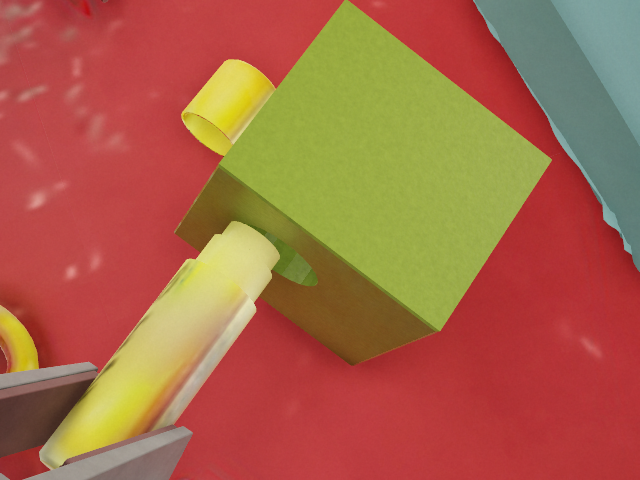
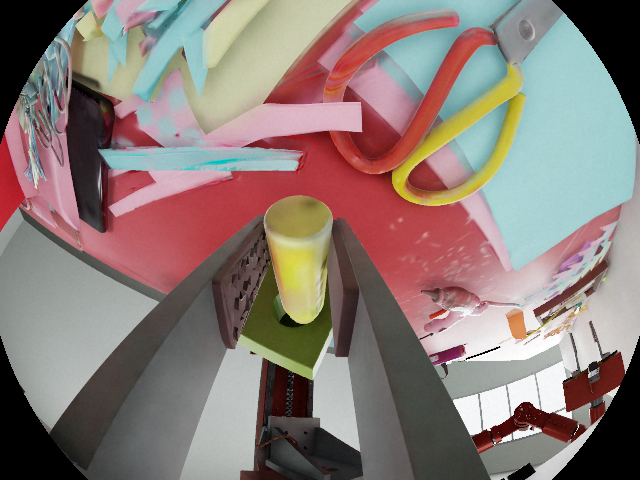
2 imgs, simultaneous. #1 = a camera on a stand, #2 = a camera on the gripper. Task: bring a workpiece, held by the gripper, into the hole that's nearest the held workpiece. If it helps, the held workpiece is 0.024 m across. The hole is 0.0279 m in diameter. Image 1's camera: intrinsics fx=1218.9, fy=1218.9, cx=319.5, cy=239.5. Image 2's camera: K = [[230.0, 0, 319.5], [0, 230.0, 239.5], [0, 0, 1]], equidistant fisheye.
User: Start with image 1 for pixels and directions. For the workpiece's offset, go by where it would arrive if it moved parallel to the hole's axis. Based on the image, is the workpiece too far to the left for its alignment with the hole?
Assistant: Yes
